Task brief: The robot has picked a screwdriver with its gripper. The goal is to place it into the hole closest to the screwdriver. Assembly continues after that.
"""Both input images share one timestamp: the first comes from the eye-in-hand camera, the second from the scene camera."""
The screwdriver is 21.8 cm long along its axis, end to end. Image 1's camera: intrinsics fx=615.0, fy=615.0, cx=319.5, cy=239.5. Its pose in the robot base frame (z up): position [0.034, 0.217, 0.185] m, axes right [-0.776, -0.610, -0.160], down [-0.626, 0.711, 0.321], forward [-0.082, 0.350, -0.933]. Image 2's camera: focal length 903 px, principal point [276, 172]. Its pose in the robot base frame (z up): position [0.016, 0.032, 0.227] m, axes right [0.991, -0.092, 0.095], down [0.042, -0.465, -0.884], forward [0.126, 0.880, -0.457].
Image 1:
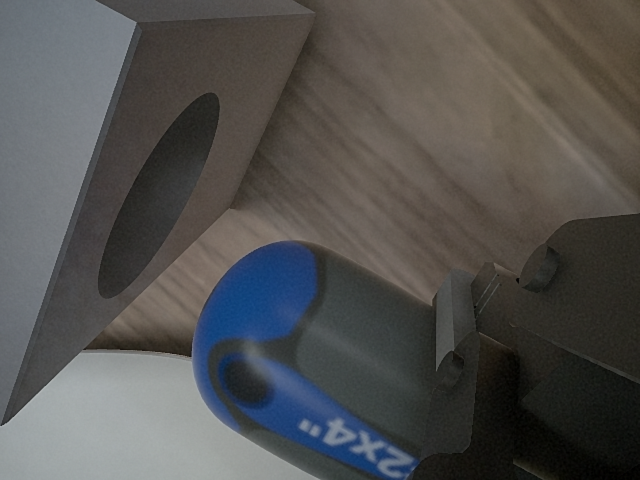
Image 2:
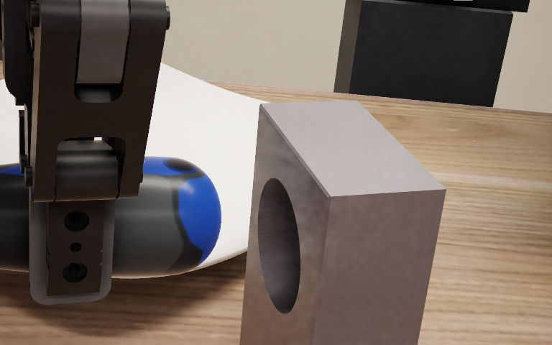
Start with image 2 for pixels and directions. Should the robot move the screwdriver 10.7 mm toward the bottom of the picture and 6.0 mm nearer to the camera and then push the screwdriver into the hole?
No. Swing the screwdriver's back end 3.5° toward the bottom of the picture and 3.6° further from the camera, pivoting on its leading end. Then make that move, and push it straight in.
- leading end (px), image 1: [211, 297]
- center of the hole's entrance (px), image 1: [163, 197]
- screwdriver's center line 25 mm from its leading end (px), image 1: [328, 363]
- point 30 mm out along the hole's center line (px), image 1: [303, 271]
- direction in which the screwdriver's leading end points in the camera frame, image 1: [-0.87, -0.48, 0.08]
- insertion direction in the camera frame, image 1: [-0.88, -0.47, -0.01]
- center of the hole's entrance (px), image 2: [277, 245]
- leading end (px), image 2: [217, 215]
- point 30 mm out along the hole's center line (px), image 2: [183, 253]
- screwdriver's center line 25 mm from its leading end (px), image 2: [139, 215]
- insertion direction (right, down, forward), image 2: [0.95, -0.05, 0.30]
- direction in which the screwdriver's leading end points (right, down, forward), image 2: [0.93, 0.01, 0.36]
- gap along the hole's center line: 17.0 mm
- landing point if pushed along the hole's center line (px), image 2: [269, 212]
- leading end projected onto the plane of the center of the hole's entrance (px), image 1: [130, 254]
